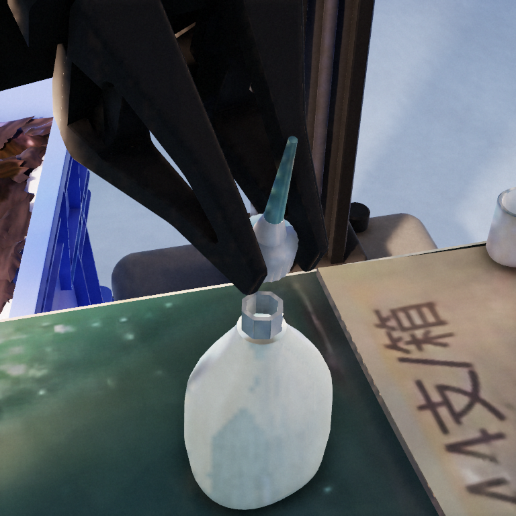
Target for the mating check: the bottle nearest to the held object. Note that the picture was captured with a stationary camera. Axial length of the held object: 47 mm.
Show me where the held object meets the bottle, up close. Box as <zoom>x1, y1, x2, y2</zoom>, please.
<zoom>110, 110, 400, 400</zoom>
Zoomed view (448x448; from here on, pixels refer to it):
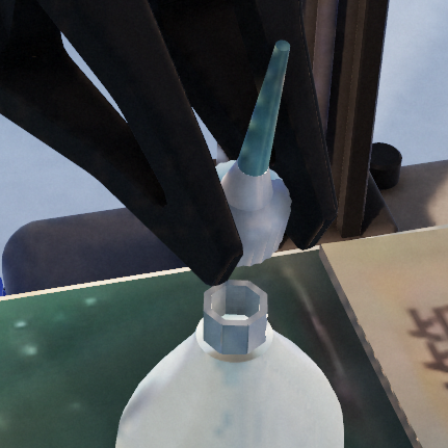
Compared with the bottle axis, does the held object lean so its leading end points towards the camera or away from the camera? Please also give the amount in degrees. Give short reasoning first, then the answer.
Leading end at [236, 229]
30 mm back along its center line: [264, 118]
If it were straight, that would be at [241, 90]
The difference has a component of 22.9 px towards the camera
At about 3.8 px/mm, that's 22.9 / 3.8 = 6.0 mm
Its top leans asin(6.0 / 30) = 12° that way, so its leading end points away from the camera
Answer: away, 12°
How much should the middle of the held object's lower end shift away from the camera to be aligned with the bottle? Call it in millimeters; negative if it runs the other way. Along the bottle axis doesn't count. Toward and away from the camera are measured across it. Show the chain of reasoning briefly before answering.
Leading end at [236, 229], bottle at [235, 302]
Gap along the axis ≈ 16.3 mm
Pushed straight on, it lands at [234, 295]
Its miss has a component of 6.8 px away from the camera
Scale that way ≈ 3.89 px/mm
Offset = 6.8 / 3.89 = 1.7 mm
Answer: -1.7
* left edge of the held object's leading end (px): [190, 224]
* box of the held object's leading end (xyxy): [190, 192, 282, 268]
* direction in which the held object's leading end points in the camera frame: [-0.14, 0.58, 0.80]
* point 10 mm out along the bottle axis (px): [237, 262]
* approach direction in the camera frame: [-0.02, 0.74, 0.67]
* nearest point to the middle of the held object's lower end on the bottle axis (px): [238, 236]
